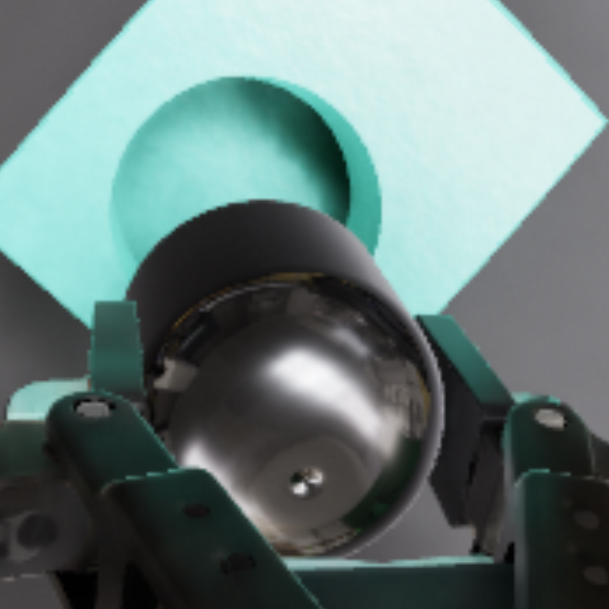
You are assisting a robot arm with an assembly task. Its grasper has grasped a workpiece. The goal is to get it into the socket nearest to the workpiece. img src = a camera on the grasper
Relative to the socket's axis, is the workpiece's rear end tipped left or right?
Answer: right

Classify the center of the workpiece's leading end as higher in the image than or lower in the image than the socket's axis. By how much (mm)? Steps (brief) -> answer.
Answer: Leading end at (255, 331), socket at (247, 213)
Gap along the axis ≈ 5.9 mm
Pushed straight in, it lands at (252, 323)
Its miss has a component of 109.9 px down in the image
Scale that way ≈ 5.04 px/mm
Offset = 109.9 / 5.04 = 21.8 mm
Final answer: lower, 21.8 mm

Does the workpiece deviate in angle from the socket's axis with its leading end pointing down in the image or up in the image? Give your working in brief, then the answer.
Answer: Leading end at (255, 331)
50 mm back along its center line: (302, 473)
If it were straight, that would be at (292, 417)
The difference has a component of 57.8 px down in the image
At about 6.47 px/mm, that's 57.8 / 6.47 = 8.9 mm
Its rear end leans asin(8.9 / 50) = 10° that way, so its leading end points up in the image
Final answer: up

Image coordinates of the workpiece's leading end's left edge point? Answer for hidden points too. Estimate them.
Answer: (118, 331)

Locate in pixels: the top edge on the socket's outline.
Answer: (250, 75)

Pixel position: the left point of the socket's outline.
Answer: (109, 211)

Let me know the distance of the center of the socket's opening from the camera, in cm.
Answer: 19.0 cm

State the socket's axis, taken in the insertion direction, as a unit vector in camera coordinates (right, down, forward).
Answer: [0.08, -0.21, 0.98]

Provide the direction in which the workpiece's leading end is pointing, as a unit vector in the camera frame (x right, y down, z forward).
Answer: [0.03, -0.38, 0.93]
